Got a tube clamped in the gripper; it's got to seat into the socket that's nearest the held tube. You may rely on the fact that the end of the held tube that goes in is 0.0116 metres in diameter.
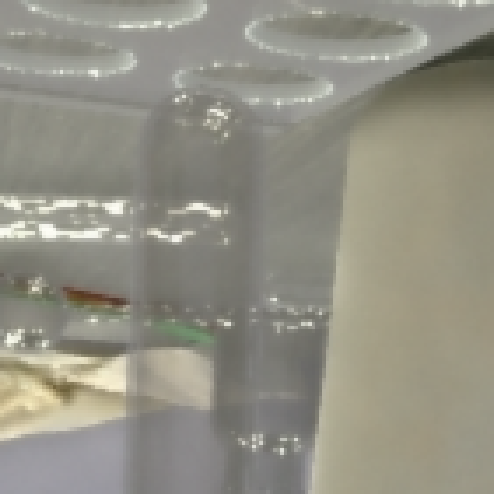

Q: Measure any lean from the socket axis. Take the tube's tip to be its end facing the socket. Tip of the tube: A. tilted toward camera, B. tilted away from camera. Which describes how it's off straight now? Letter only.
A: B
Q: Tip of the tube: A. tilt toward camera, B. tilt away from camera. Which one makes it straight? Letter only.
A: A
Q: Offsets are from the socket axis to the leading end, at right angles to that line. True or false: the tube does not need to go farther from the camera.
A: False
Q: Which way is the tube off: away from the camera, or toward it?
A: toward
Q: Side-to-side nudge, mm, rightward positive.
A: 4 mm
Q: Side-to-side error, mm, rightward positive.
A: -4 mm
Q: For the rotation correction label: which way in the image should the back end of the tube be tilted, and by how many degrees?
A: Left, 2°
